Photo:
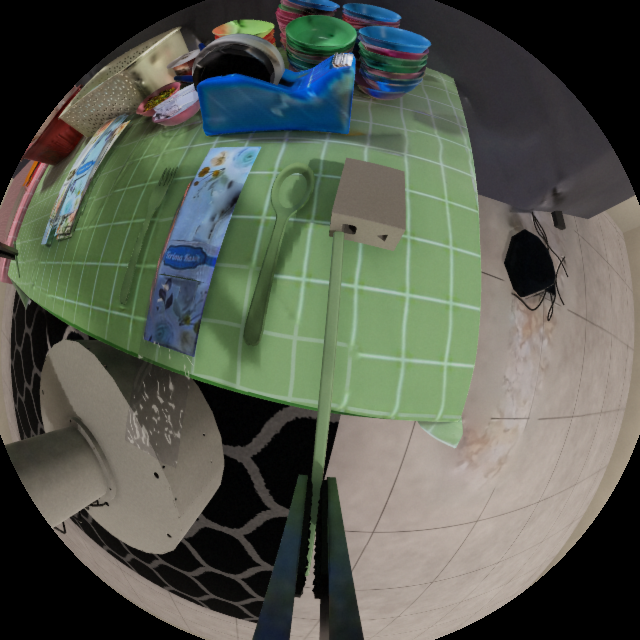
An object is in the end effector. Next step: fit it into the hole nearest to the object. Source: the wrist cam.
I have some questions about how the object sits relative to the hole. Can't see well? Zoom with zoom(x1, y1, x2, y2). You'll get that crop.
zoom(290, 190, 390, 290)
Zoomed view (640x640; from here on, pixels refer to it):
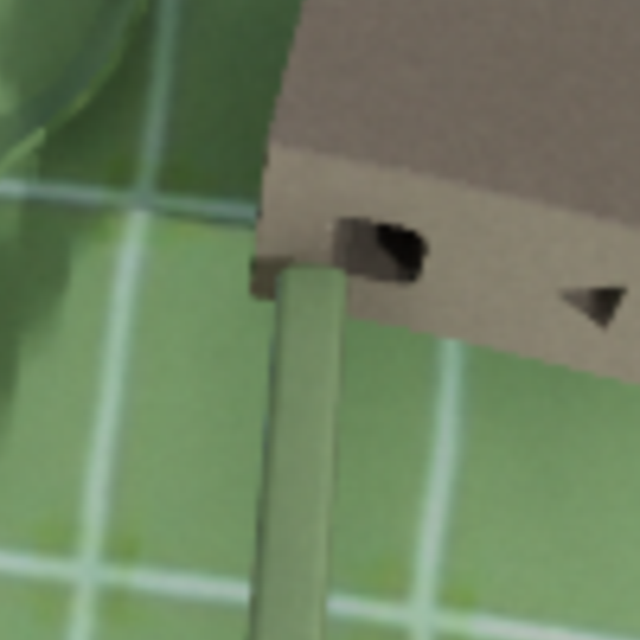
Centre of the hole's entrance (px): [375, 251]
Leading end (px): [313, 280]
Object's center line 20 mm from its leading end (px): [301, 446]
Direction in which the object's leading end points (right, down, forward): [0.10, -0.93, 0.36]
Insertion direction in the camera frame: [0.20, -0.93, 0.29]
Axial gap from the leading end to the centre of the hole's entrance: 1.7 mm
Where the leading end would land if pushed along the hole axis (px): [316, 267]
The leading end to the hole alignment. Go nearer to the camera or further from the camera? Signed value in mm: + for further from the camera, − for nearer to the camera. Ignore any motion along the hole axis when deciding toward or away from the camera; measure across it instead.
-4.2
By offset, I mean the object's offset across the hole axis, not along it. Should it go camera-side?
Yes.
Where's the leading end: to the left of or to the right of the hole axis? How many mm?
5.1 mm left
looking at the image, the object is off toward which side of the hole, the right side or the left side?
the left side
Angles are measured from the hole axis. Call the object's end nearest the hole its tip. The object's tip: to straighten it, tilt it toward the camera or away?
Toward, by 4°.
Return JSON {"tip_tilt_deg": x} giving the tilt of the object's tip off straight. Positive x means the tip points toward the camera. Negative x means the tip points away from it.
{"tip_tilt_deg": -4}
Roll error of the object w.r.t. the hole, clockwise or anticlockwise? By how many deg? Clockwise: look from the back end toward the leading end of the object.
Can't tell exactly from this view: somewhere between 2° anticlockwise and 35° anticlockwise. I'd look again from closer, or from another side.
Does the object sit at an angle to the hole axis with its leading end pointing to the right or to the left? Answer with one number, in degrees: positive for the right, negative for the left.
-6
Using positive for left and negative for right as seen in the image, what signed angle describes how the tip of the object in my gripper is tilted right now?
6°
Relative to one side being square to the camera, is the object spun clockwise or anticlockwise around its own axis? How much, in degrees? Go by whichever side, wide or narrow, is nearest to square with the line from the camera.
Hard to tell from this view: probably between 5° clockwise and 29° anticlockwise. A closer look or another angle would help.
